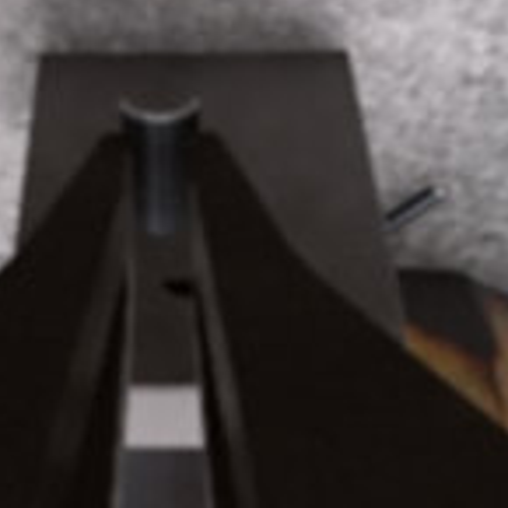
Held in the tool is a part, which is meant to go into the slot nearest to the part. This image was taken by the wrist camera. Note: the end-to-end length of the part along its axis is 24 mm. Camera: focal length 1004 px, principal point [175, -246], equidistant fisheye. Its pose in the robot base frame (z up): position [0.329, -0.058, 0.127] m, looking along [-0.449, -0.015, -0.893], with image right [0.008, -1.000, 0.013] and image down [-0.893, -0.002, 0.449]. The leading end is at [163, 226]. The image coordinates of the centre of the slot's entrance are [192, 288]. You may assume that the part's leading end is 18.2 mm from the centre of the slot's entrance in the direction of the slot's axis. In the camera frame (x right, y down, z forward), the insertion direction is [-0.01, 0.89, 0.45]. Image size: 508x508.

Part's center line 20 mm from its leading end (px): [160, 130]
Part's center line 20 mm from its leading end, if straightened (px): [163, 120]
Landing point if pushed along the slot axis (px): [163, 302]
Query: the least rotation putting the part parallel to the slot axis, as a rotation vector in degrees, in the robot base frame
[0, 4, -1]
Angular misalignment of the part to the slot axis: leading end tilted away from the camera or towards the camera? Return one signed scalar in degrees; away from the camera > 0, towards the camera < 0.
4
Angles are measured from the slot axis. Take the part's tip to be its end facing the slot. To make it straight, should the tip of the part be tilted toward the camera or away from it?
The tip should be tilted 4° toward the camera.
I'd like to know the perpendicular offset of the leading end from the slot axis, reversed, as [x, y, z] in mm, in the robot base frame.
[0.0, -3.9, -2.3]
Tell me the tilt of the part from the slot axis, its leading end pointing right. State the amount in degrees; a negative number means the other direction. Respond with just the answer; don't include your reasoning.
1
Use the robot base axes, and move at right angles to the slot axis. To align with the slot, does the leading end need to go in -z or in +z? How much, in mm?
-z, 2.3 mm
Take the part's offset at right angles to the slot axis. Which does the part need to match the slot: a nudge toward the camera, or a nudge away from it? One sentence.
It needs a nudge away from the camera.
